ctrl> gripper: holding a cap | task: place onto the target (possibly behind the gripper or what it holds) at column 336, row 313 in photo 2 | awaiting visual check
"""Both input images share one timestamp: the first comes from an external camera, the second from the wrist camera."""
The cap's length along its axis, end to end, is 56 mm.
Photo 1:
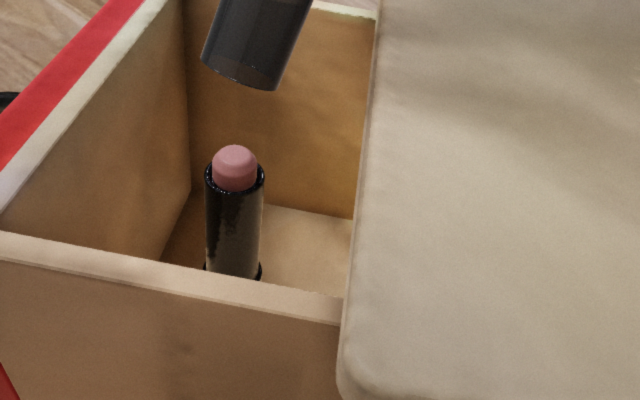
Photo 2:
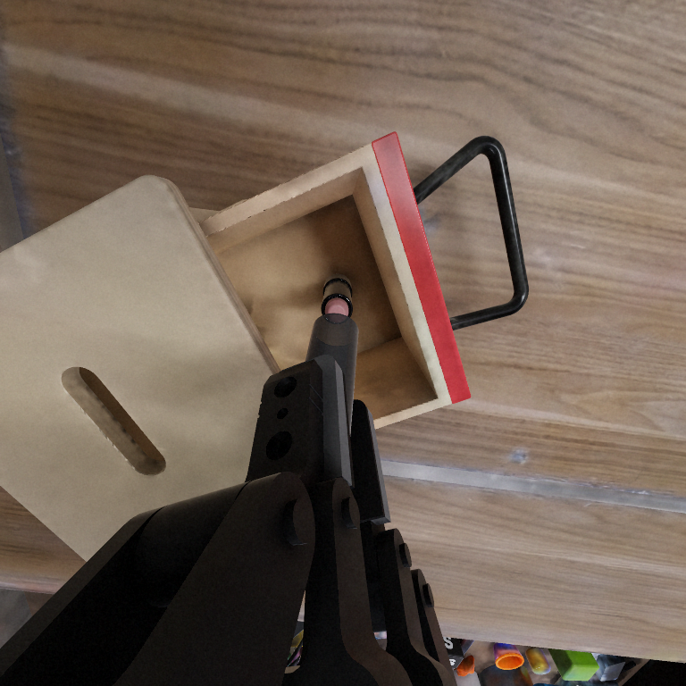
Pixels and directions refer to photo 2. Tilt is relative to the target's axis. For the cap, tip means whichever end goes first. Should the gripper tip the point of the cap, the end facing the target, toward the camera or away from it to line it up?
Away from it
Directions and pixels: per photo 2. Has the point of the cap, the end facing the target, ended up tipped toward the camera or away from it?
Toward the camera
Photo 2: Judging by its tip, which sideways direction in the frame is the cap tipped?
Right
